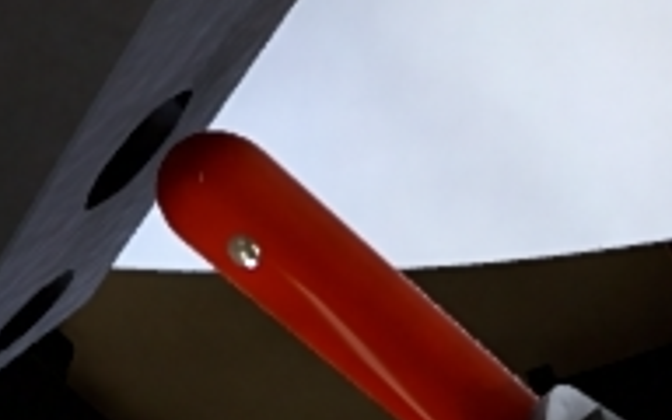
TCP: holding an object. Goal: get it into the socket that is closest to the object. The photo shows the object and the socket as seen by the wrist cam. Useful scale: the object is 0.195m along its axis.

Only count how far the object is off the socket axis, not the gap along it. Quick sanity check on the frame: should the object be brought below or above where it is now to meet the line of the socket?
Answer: Below
